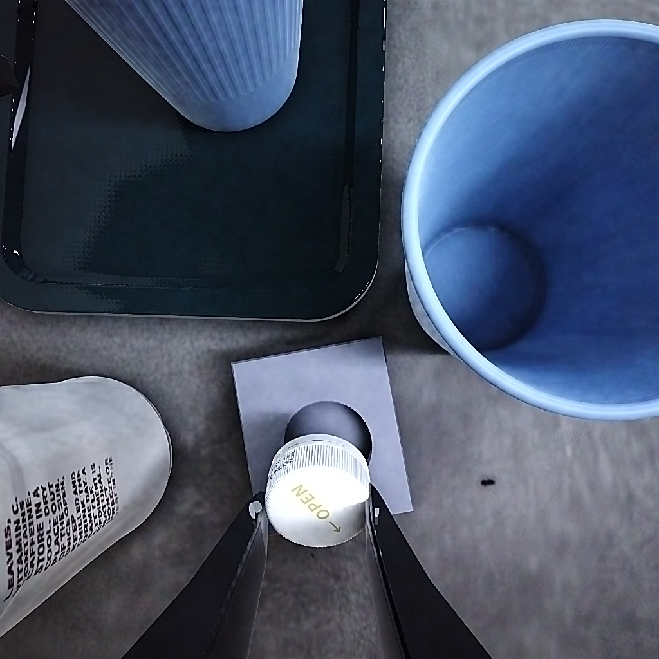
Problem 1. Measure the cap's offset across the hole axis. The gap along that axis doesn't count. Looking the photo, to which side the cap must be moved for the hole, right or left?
Right
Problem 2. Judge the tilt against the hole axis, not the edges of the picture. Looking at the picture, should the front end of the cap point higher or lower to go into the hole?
lower
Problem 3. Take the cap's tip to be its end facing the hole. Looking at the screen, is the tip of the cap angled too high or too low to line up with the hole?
Too high
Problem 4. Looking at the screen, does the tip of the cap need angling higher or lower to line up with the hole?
Lower
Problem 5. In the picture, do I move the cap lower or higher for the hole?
Move it higher in the picture.
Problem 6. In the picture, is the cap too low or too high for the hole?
It's too low in the picture.
